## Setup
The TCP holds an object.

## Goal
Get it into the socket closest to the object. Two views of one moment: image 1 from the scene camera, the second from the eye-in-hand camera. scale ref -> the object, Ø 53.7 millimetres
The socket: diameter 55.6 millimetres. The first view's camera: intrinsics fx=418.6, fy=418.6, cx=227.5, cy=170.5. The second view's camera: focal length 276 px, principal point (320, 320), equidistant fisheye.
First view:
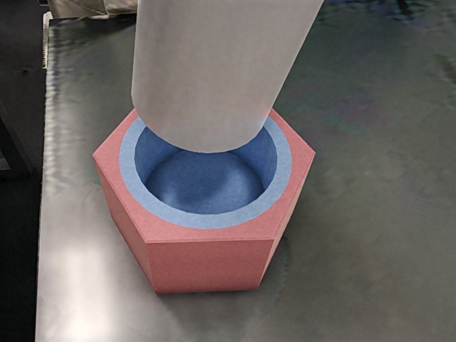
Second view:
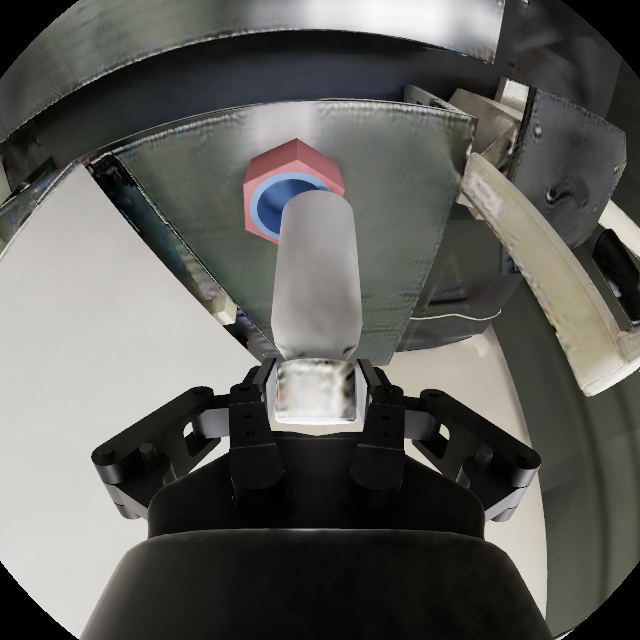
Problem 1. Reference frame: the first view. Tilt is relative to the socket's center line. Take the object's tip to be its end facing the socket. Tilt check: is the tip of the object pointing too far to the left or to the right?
left

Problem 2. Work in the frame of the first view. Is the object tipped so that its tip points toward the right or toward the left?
Its tip points toward the left.

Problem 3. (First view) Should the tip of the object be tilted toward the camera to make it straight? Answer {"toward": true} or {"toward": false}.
{"toward": true}

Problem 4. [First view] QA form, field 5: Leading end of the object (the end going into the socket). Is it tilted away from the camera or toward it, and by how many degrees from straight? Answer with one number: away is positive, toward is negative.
2.5°

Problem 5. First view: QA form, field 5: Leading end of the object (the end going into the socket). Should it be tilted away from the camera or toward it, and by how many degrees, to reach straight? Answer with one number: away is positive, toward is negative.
-2.5°

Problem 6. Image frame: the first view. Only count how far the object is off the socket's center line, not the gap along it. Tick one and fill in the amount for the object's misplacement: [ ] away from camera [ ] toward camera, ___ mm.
Away from camera, 19 mm

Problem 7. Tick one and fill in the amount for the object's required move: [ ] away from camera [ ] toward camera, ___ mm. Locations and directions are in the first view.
Toward camera, 19 mm

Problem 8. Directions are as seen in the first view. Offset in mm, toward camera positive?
-19 mm

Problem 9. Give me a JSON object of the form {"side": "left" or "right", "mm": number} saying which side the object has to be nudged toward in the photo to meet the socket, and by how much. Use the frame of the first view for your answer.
{"side": "right", "mm": 3}

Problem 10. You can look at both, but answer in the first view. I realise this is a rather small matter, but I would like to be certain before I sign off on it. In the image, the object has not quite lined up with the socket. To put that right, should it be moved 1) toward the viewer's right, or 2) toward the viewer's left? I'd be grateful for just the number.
1
